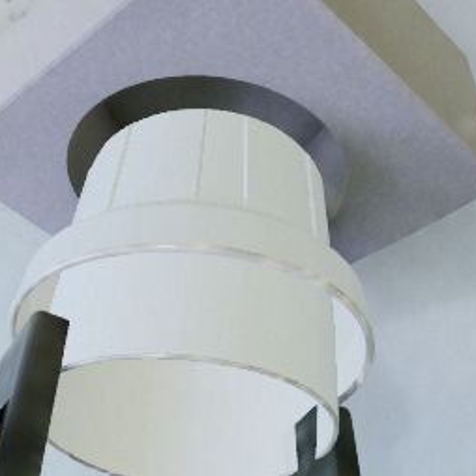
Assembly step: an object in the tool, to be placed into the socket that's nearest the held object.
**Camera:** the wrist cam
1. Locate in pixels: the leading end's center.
[205, 197]

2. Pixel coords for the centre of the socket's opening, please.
[205, 183]

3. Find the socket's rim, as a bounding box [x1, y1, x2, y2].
[66, 75, 347, 264]

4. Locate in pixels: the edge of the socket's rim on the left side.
[66, 165]

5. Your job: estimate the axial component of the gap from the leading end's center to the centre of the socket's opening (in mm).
7.8 mm

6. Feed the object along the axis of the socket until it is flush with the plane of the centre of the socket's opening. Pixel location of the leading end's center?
[207, 174]

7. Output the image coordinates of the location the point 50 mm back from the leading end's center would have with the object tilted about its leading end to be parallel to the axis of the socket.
[181, 378]

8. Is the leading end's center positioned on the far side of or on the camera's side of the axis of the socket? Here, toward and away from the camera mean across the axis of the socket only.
Camera's side

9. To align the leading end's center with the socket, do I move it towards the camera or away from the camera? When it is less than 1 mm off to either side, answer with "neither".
Away

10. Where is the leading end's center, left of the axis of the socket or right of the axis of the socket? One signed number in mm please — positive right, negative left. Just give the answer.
0.3

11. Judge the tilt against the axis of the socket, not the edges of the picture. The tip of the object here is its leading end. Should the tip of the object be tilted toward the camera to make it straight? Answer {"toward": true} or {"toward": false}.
{"toward": true}

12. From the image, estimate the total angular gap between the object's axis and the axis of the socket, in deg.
5 degrees
